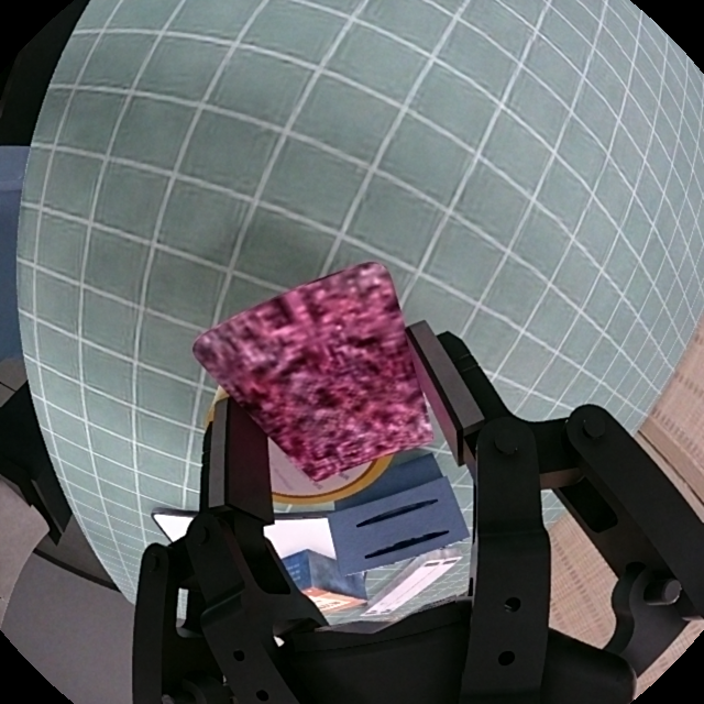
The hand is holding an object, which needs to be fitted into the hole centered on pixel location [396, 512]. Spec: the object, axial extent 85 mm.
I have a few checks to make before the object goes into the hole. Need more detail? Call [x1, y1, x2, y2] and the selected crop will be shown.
[200, 190, 550, 540]
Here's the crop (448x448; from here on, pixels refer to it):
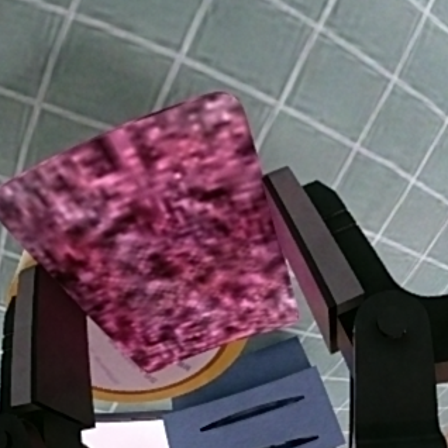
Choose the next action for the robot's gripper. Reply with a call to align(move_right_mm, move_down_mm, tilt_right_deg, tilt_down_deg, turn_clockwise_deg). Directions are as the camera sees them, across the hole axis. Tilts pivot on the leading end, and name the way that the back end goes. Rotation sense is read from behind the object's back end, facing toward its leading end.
align(-0.8, 10.9, 4, 9, 0)
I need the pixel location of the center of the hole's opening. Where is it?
(251, 412)
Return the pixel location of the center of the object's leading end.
(222, 347)
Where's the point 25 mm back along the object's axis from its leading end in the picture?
(198, 310)
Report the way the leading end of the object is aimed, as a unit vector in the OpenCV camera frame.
[0.32, 0.70, 0.64]
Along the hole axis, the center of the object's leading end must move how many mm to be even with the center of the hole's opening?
Can't tell exactly from nearly end-on: roughly 75 to 97 mm. A side view would help.
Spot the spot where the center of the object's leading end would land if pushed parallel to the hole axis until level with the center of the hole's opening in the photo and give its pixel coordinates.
(251, 392)
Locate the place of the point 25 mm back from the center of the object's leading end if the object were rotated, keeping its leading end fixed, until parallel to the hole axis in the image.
(205, 321)
